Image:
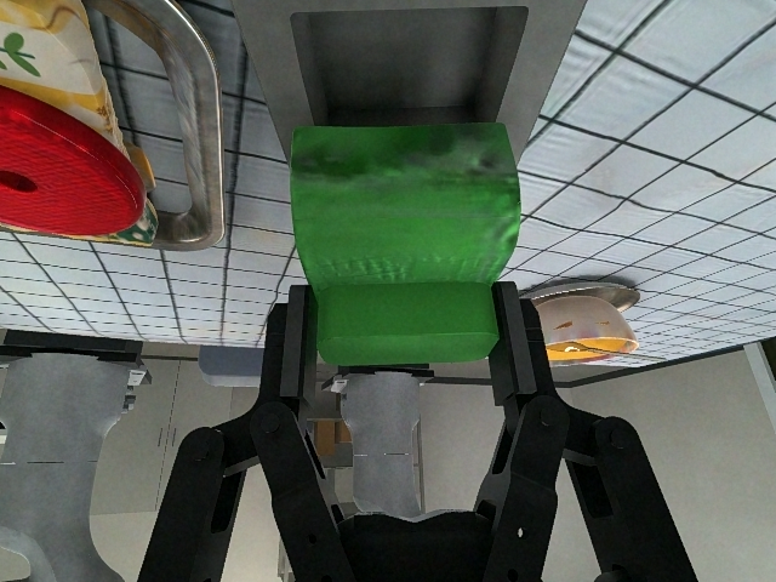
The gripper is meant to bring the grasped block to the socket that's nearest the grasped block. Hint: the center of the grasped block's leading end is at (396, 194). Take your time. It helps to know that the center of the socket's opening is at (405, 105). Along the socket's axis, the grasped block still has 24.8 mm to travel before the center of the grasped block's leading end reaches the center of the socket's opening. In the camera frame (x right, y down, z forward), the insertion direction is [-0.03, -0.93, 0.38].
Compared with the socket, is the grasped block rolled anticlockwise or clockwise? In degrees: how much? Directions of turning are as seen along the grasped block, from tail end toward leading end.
1° clockwise
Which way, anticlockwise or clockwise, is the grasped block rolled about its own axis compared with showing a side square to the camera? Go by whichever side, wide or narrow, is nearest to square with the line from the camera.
Clockwise
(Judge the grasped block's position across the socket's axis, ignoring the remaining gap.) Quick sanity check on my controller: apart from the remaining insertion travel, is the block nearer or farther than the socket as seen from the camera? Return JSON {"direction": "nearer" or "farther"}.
{"direction": "farther"}
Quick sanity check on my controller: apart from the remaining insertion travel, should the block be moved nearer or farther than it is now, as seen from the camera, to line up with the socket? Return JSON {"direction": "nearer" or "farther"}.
{"direction": "nearer"}
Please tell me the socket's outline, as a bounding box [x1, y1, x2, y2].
[286, 5, 532, 169]
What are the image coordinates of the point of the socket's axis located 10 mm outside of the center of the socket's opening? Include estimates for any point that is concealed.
(407, 127)
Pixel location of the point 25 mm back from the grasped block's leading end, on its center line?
(399, 251)
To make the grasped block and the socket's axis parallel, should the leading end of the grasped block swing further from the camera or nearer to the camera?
Nearer
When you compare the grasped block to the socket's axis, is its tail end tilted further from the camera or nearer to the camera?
Nearer
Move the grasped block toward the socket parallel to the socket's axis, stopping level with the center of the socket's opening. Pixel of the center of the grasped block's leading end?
(394, 140)
